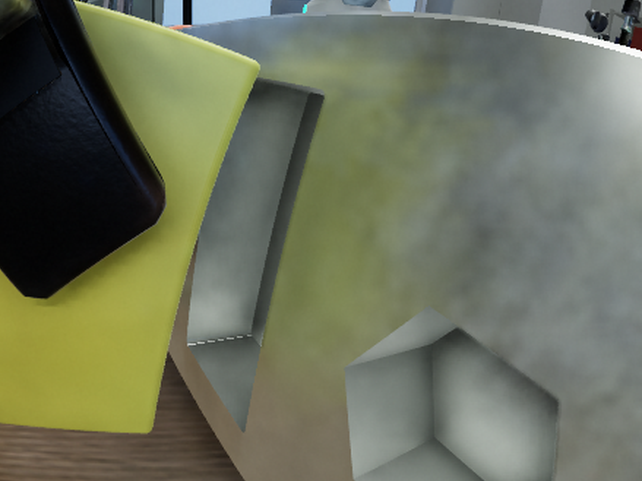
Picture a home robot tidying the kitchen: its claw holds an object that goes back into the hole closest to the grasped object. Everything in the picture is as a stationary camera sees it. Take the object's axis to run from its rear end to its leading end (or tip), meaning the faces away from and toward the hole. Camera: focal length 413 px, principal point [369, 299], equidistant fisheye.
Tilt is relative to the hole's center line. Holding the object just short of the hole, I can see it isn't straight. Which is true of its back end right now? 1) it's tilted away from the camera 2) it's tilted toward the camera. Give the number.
1
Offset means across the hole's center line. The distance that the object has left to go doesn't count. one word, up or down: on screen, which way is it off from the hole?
up
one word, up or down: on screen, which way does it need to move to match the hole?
down
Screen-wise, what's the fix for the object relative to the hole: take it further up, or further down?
Take it further down on the screen.
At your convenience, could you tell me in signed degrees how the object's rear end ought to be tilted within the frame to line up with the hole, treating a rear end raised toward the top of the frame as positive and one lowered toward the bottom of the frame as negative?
-11°
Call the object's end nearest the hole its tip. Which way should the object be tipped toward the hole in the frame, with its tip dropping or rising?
rising
